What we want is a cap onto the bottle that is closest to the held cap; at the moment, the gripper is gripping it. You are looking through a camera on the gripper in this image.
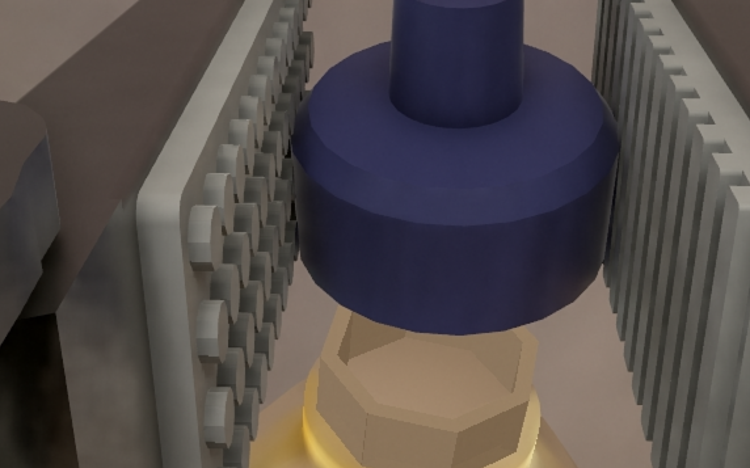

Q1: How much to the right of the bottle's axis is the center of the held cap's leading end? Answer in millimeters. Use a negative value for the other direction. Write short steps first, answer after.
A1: Lower end at (451, 232), bottle at (432, 348)
Gap along the axis ≈ 13.3 mm
Pushed straight on, it lands at (432, 349)
Its miss has a component of 0.2 px to the right
Scale that way ≈ 11.28 px/mm
Offset = 0.2 / 11.28 = 0.0 mm
Answer: 0.0
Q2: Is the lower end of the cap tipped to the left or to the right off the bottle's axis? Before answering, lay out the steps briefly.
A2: Lower end at (451, 232)
20 mm back along its center line: (458, 5)
If it were straight, that would be at (487, 9)
The difference has a component of 29.3 px to the left
At about 14.27 px/mm, that's 29.3 / 14.27 = 2.1 mm
Its rear end leans asin(2.1 / 20) = 6° that way, so its lower end points to the right
Answer: right
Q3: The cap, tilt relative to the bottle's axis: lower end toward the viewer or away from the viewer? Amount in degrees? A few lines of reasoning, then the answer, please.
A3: If it were straight, the cap would be seen about 52° from end-on
It's seen about 53° from end-on
Its rear end leans 53 - 52 = 1° away from the viewer, so its lower end points toward the viewer
Answer: toward, 1°
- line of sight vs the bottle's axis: 46°
